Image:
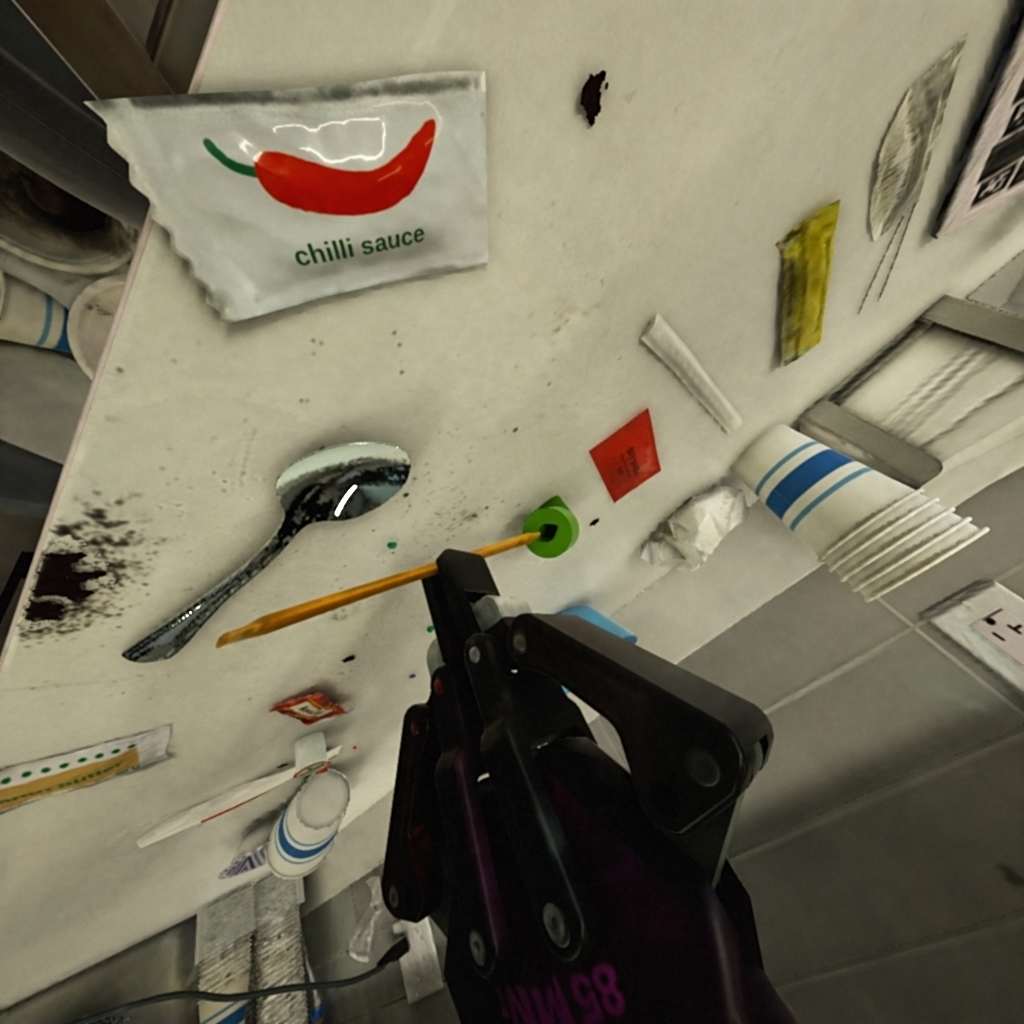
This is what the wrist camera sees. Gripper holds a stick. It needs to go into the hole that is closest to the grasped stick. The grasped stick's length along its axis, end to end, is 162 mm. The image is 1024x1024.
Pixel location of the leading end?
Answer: (534, 536)
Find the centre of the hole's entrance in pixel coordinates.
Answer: (546, 532)
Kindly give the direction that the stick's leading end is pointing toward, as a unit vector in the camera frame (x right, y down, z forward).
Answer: [0.48, -0.08, 0.87]
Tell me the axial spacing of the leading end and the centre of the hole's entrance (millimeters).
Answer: 10.7 mm
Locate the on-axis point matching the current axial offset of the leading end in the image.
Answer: (542, 534)
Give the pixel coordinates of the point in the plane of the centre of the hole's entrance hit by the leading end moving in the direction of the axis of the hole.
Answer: (539, 534)
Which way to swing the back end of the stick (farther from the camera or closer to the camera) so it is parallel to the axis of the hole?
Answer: closer
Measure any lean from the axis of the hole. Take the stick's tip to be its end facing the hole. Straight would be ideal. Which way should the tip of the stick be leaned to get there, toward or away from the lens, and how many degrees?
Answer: Away from the lens, 10°
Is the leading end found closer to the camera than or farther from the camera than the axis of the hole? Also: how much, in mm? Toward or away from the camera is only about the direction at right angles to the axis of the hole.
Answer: farther, 5.0 mm
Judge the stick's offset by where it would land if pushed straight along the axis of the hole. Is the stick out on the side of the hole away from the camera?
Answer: Yes
